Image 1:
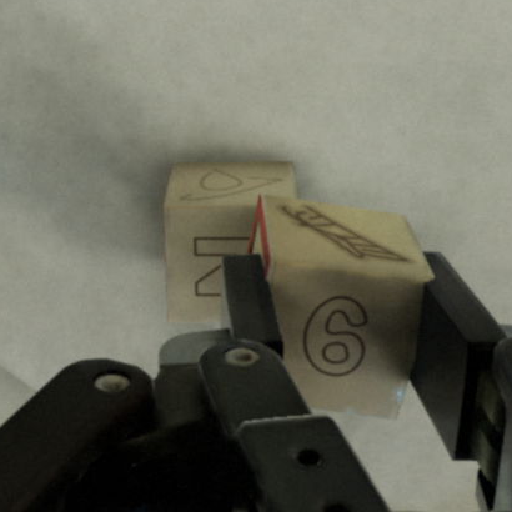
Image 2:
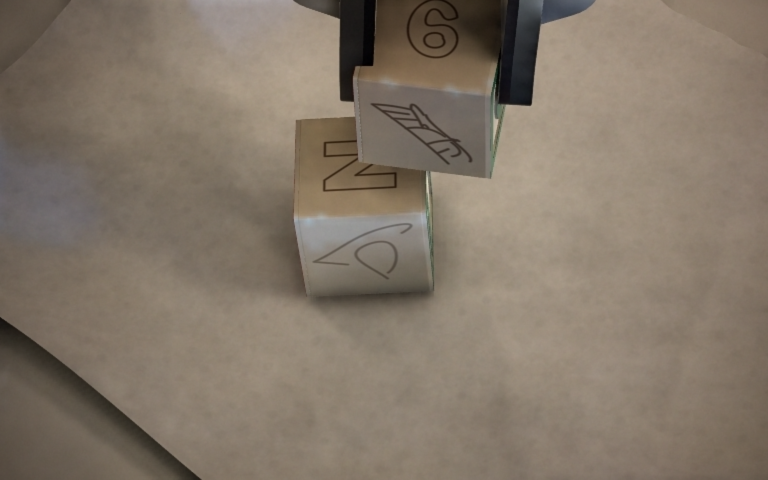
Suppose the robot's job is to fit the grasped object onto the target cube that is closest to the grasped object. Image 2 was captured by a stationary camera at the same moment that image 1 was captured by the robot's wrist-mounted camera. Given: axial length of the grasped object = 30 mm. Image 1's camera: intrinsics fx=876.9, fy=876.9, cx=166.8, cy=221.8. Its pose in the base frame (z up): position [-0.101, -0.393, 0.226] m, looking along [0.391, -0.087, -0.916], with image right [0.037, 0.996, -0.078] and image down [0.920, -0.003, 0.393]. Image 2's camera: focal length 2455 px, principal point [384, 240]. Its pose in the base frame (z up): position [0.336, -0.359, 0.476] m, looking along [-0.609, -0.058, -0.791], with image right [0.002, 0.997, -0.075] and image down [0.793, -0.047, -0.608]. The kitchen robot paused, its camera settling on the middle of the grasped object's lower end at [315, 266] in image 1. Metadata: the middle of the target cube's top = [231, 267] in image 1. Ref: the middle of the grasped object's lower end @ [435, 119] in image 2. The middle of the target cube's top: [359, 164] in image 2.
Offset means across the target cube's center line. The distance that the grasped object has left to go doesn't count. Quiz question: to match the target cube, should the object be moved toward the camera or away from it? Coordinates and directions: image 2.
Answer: Toward it
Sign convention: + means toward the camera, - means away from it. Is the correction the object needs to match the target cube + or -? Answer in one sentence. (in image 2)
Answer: The correction is +.
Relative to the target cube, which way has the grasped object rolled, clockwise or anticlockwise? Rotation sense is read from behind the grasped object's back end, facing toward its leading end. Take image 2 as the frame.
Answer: Clockwise
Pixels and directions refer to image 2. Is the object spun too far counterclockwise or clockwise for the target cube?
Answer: Clockwise
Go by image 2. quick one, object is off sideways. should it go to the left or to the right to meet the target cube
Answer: to the left
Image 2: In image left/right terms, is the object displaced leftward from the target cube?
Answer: No
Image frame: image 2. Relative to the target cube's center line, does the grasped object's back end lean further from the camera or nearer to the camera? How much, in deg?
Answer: 2.1° nearer
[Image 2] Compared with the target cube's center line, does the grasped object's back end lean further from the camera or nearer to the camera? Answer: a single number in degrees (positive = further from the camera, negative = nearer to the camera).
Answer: -2.1
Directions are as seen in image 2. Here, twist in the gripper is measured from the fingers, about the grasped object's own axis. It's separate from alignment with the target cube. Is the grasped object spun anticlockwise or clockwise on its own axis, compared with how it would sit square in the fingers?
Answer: Clockwise
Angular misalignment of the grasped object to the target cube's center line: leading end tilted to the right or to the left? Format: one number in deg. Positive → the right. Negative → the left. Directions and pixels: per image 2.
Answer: -2.2
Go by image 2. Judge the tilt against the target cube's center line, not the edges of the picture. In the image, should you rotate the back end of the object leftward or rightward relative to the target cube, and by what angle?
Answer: Leftward, 2.2°
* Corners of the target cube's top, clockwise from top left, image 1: [162, 205], [300, 204], [297, 326], [167, 325]
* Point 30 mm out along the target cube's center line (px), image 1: [229, 336]
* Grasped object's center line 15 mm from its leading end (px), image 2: [434, 77]
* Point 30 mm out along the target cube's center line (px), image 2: [348, 76]
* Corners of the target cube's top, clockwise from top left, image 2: [295, 117], [425, 111], [426, 213], [292, 219]
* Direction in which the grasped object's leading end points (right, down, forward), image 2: [0.03, 0.58, 0.81]
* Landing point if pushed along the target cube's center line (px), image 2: [438, 145]
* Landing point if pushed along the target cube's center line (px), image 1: [312, 248]
